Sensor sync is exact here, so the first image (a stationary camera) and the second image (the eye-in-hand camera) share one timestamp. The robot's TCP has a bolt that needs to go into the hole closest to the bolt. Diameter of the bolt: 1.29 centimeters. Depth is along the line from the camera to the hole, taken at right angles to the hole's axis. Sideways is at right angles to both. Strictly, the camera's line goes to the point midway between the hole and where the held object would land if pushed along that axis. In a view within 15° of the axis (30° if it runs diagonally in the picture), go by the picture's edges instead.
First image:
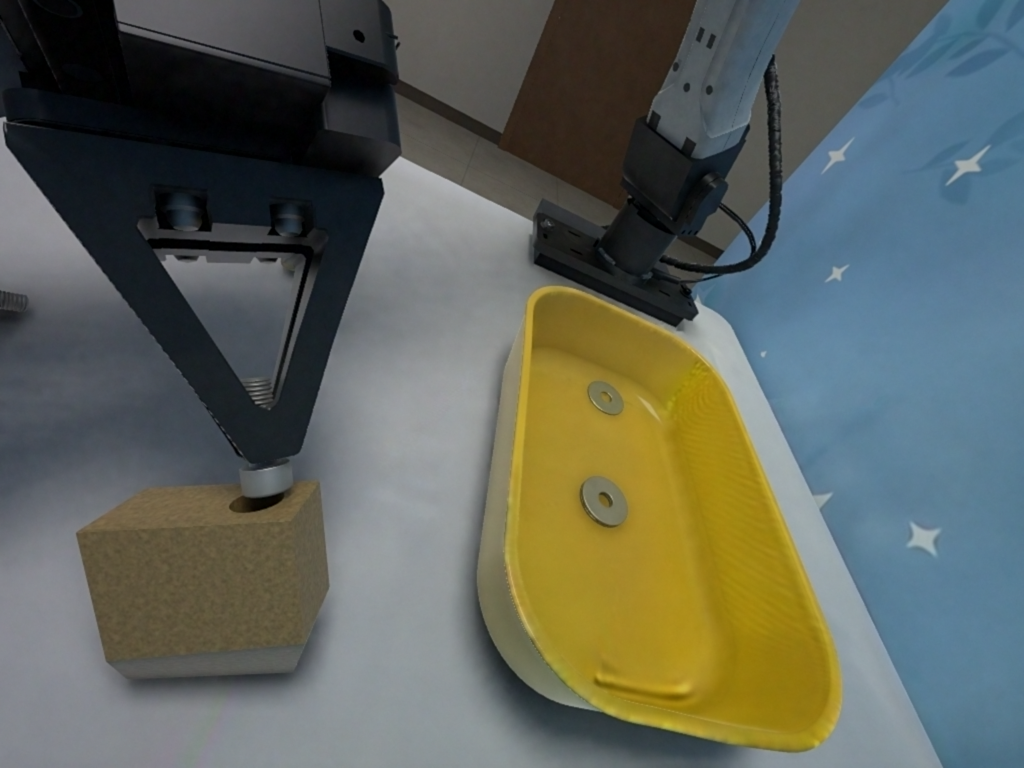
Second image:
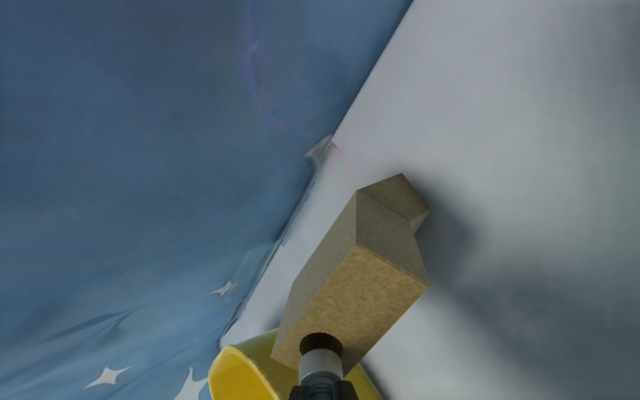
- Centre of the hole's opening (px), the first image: (257, 500)
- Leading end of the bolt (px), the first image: (268, 490)
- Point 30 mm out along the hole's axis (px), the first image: (244, 400)
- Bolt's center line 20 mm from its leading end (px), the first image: (260, 423)
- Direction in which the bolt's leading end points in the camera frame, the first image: [0.07, 0.99, 0.09]
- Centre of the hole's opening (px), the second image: (321, 349)
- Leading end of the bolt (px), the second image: (320, 362)
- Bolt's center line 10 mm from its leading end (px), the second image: (321, 393)
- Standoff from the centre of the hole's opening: 2.3 mm
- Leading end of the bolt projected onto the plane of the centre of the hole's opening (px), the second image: (321, 356)
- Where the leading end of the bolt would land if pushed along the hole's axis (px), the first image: (269, 497)
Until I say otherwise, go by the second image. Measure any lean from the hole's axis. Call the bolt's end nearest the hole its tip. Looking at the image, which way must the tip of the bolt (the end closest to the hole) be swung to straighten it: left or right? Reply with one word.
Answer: right
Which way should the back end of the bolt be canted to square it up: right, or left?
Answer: It should be canted left.
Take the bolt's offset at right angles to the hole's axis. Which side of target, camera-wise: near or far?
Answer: Far.
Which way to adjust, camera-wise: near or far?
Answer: Near.
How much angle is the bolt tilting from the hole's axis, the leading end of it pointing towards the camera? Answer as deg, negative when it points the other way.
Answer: 0
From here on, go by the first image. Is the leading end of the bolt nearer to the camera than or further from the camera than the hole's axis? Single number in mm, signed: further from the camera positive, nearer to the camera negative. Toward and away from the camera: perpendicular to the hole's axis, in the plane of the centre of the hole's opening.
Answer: 0.2
